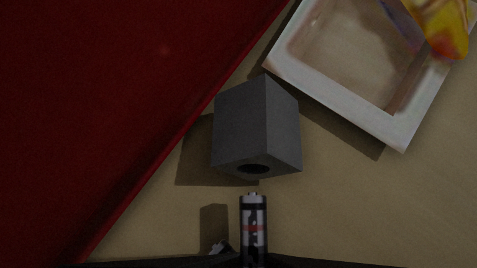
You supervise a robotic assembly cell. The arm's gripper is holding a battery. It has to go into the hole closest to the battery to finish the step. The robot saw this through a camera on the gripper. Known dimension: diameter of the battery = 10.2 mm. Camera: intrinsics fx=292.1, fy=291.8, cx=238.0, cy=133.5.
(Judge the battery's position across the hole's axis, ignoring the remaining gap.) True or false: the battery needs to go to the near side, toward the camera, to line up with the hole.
True
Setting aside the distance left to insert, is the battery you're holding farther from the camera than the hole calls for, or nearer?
Farther
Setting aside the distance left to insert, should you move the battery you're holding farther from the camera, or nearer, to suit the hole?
Nearer
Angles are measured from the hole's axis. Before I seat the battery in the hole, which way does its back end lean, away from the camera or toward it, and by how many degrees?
Away from the camera, by 15 degrees.
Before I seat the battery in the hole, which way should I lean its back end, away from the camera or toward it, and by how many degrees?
Toward the camera, by 15 degrees.
